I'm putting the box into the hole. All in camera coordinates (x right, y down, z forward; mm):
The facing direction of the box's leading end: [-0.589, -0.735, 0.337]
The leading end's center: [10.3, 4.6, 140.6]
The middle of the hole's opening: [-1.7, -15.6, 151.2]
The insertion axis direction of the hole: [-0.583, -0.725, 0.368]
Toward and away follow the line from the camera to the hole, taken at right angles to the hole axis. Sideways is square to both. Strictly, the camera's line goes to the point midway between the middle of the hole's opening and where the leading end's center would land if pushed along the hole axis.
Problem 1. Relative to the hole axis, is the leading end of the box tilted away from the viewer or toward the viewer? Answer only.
toward
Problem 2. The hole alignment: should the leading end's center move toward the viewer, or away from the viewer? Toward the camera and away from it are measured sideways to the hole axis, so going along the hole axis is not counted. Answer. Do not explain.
away
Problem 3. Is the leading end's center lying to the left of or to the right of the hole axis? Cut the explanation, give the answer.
left
